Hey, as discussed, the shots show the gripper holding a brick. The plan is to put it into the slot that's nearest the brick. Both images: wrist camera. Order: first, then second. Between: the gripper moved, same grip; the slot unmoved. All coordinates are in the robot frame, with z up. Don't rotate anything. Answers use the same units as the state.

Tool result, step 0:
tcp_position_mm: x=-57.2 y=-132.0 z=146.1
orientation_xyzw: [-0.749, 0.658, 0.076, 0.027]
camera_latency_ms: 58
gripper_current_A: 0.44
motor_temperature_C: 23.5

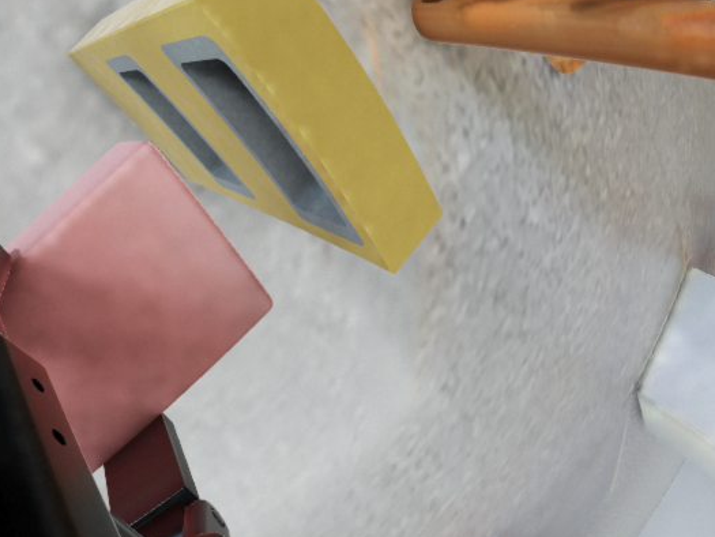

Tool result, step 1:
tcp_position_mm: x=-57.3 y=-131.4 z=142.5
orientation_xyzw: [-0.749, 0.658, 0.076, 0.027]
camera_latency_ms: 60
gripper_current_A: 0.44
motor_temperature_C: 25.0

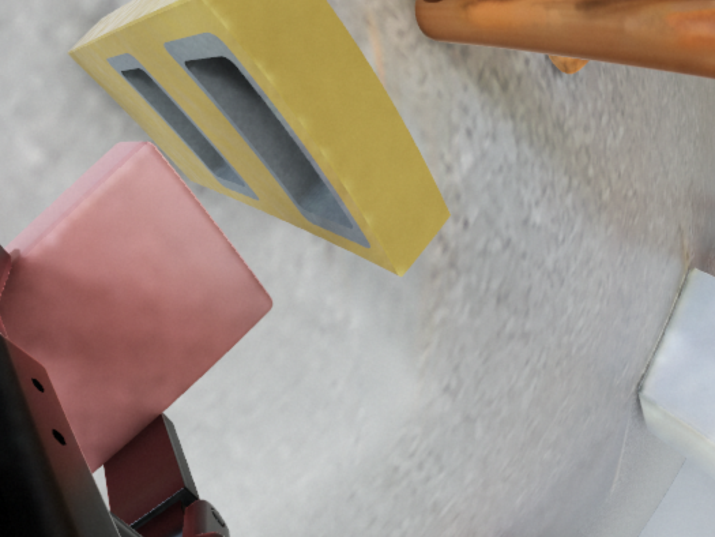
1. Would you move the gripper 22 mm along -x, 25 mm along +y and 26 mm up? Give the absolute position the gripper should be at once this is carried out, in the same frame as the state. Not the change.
x=-79.3 y=-106.4 z=168.5

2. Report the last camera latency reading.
60 ms
